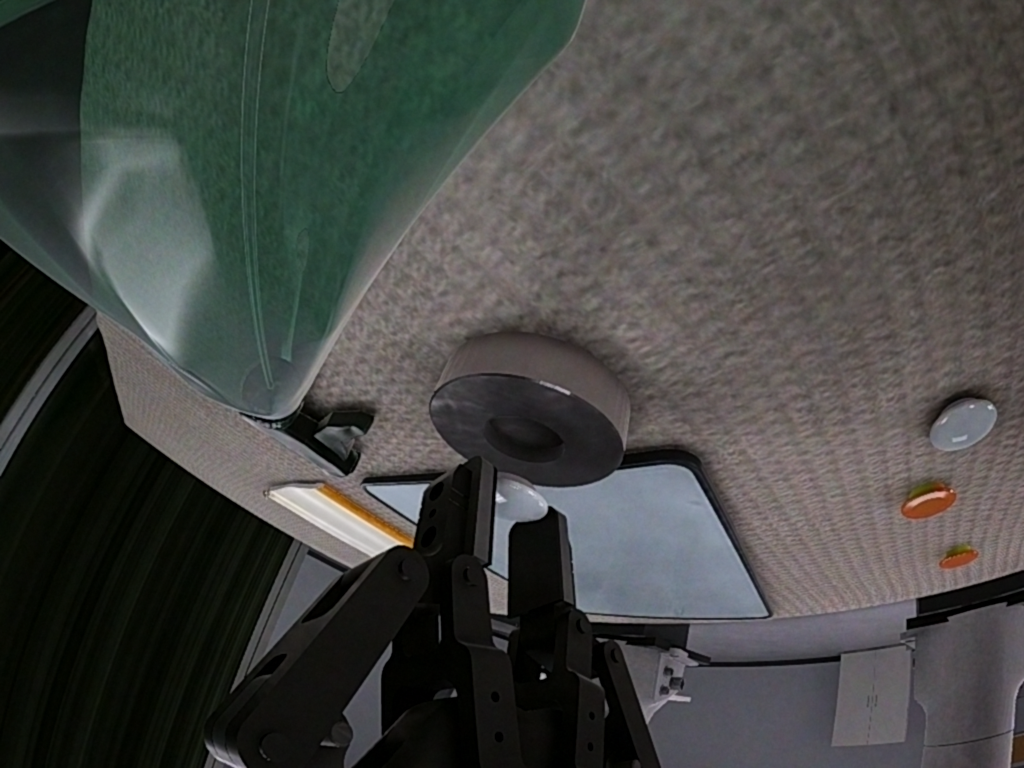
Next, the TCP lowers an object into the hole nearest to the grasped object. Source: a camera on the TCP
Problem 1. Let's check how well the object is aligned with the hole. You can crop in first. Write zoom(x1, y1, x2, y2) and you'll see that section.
zoom(450, 380, 600, 530)
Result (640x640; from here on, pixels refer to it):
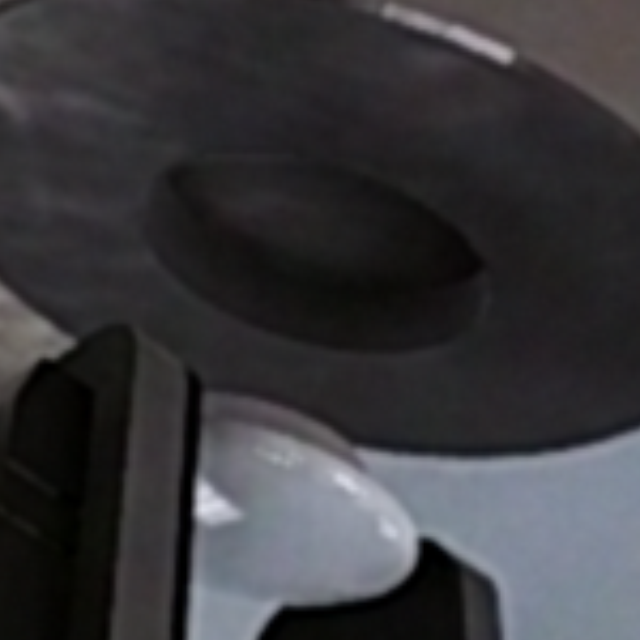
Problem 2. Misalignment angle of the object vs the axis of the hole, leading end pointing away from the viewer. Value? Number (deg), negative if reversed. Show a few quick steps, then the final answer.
If it were straight, the object would be seen about 66° from end-on
It's seen about 65° from end-on
Its tail end leans 66 - 65 = 1° toward the viewer, so its leading end points away from the viewer
Answer: 1
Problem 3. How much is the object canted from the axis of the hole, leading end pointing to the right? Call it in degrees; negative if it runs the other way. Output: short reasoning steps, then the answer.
Leading end at (251, 453)
10 mm back along its center line: (219, 562)
If it were straight, that would be at (217, 563)
The difference has a component of 1.2 px to the right
At about 12.77 px/mm, that's 1.2 / 12.77 = 0.1 mm
Its tail end leans asin(0.1 / 10) = 1° that way, so its leading end points to the left
Answer: -1
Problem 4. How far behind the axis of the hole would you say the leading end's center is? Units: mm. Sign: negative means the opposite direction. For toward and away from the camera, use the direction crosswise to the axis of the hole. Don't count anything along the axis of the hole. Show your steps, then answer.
Leading end at (251, 453), hole at (312, 259)
Gap along the axis ≈ 17.1 mm
Pushed straight in, it lands at (305, 277)
Its miss has a component of 18.7 px away from the viewer
Scale that way ≈ 5.8 px/mm
Offset = 18.7 / 5.8 = 3.2 mm
Answer: 3.2
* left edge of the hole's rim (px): (138, 206)
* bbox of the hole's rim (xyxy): [139, 151, 490, 353]
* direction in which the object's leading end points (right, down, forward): [0.25, -0.75, 0.61]
